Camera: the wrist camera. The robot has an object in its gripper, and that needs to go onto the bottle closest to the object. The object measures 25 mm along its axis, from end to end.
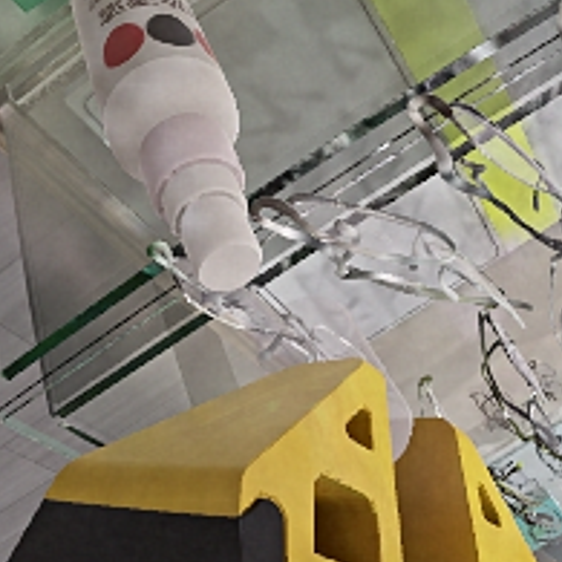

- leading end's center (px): (304, 339)
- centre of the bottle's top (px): (230, 268)
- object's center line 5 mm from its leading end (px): (315, 358)
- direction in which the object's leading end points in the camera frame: [-0.37, -0.54, 0.75]
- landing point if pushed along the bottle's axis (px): (261, 244)
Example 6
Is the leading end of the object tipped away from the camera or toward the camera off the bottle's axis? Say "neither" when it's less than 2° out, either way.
away
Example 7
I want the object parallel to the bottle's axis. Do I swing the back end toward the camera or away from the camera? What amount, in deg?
away, 12.4°
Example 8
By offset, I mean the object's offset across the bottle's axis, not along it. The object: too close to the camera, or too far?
Too close
